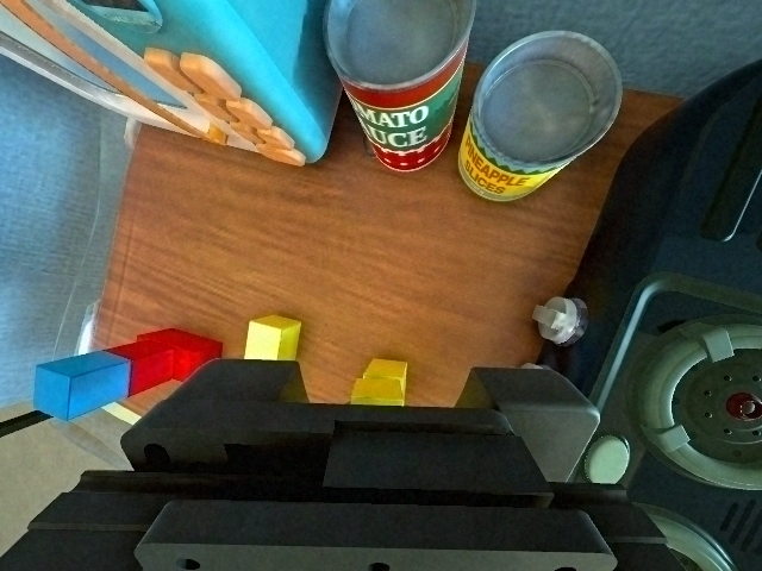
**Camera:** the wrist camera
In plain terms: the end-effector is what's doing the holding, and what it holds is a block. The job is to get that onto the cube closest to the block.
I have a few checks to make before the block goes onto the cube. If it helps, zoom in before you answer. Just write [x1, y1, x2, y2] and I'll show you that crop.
[320, 340, 440, 460]
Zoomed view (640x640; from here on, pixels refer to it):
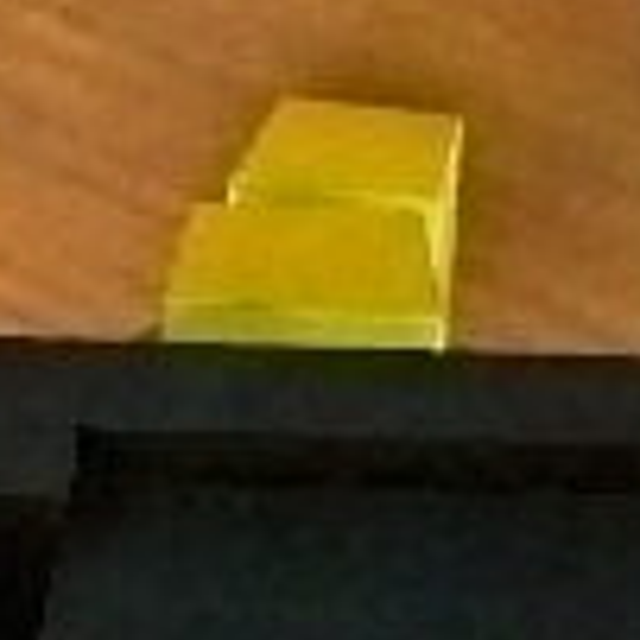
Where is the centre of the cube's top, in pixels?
(329, 293)
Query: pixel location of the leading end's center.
(301, 318)
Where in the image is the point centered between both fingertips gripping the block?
(290, 359)
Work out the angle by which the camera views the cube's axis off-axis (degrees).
30°
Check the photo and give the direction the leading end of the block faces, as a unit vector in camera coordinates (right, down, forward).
[-0.01, 0.04, 1.00]
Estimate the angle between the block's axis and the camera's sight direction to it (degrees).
24°
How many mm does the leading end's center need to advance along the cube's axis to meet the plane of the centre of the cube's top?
6.0 mm
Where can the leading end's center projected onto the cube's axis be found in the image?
(321, 317)
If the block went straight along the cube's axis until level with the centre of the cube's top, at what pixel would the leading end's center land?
(310, 294)
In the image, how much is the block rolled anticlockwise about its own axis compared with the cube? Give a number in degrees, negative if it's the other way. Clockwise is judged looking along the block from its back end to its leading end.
0
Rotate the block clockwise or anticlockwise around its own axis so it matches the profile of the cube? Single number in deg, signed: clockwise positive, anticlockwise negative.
0
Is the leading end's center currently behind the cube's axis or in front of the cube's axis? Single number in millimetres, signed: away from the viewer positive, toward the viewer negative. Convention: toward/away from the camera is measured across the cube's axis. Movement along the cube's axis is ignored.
1.2
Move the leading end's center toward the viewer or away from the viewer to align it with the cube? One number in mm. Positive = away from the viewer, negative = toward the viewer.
-1.2
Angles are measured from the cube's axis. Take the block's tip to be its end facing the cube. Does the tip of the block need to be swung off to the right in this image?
Yes.
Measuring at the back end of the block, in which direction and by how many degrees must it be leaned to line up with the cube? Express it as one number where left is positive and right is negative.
+9°
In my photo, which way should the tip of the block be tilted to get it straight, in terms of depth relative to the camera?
Toward the camera
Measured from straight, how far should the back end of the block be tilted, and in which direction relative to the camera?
8°, away from the camera
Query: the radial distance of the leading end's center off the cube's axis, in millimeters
2.6 mm
